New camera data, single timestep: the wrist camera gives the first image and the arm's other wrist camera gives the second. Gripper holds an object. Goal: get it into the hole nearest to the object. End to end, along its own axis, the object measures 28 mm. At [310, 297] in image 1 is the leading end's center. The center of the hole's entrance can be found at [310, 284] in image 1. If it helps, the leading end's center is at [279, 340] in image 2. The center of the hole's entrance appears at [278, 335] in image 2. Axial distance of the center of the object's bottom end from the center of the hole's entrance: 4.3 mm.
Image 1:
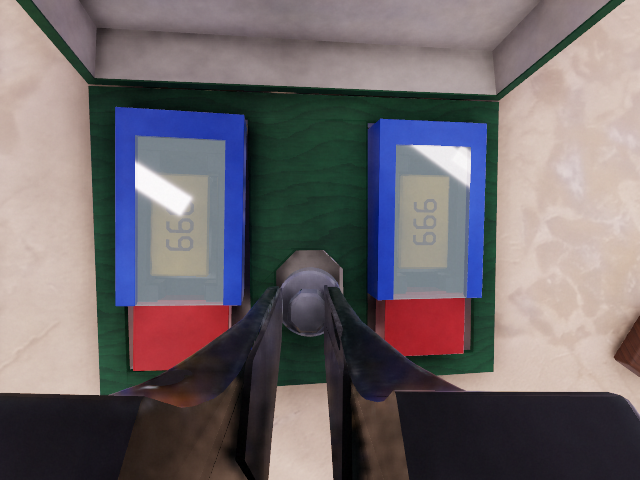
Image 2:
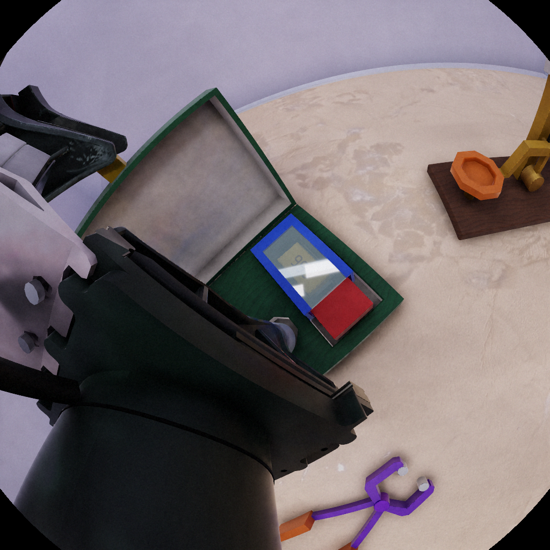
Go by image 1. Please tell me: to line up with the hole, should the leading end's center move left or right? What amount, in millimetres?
Right, 0.4 mm

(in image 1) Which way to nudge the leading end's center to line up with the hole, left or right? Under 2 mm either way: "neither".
neither

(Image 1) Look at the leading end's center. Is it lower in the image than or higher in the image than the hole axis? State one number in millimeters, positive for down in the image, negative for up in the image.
5.0

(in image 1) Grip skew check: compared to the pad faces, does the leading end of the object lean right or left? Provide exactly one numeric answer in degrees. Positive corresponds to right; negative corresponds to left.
0
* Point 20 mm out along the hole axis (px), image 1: [316, 293]
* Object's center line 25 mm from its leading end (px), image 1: [308, 311]
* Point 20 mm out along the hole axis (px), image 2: [268, 332]
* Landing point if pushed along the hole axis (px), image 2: [281, 341]
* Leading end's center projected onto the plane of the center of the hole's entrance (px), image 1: [309, 295]

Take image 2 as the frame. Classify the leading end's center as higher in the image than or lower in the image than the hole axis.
Lower
